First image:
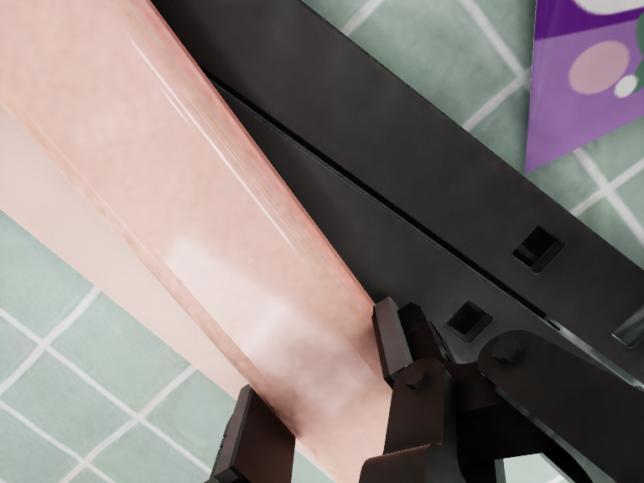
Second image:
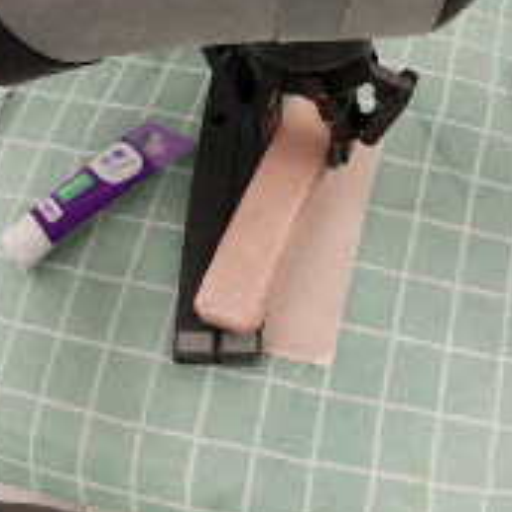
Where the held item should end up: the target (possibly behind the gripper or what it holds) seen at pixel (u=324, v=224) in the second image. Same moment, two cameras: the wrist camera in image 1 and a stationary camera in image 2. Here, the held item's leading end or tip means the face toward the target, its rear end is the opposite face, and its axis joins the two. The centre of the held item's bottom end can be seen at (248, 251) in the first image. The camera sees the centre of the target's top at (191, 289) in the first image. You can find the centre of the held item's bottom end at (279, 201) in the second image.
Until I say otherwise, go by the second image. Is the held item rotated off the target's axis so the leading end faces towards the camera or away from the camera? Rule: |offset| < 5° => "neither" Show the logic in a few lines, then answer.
If it were straight, the held item would be seen about 29° from end-on
It's seen about 29° from end-on
Its rear end leans 29 - 29 = 0°
Answer: neither
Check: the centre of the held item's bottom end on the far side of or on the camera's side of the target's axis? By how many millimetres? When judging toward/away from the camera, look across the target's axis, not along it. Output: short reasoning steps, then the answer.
The second image: leading end at (279, 201), target at (324, 224)
The first image: leading end at (248, 251), target at (191, 289)
Let g be the gap along the axis, d the offset away from the second image's camera, and s the offset to the right in the second image
s ≈ -32.6 mm
In the second image it looks 14.1 mm out along the axis: 0.45 g + 0.89 d + 0.07 s = 14.1
In the first image it looks -19.0 mm out along the axis: 0.53 g - 0.07 d + 0.84 s = -19.0
Solving: g = 17.1 mm, d = 9.8 mm
Answer: far side, 9.8 mm
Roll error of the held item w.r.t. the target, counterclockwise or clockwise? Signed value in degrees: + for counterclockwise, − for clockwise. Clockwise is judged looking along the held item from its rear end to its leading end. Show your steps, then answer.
Across its leading end, its midline runs from (250, 191) to (309, 211)
Matched to the target, that would run from (248, 195) to (310, 207)
So it's rolled about 9° clockwise
Answer: -9
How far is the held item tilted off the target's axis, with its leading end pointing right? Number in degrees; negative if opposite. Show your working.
Leading end at (279, 201)
10 mm back along its center line: (278, 194)
If it were straight, that would be at (279, 194)
The difference has a component of 0.4 px left
At about 1.44 px/mm, that's 0.4 / 1.44 = 0.3 mm
Its rear end leans asin(0.3 / 10) = 2° that way, so its leading end points right
Answer: 2
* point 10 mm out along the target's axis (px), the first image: (181, 302)
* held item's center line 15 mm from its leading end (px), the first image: (237, 269)
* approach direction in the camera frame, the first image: [0.03, -0.33, 0.94]
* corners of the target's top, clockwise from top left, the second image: (323, 107), (385, 120), (331, 368), (256, 353)
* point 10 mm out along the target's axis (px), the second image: (325, 218)
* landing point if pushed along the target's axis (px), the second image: (280, 212)
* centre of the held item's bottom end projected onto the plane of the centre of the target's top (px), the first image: (258, 233)
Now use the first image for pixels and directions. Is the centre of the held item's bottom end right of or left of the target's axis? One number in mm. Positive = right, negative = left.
25.9
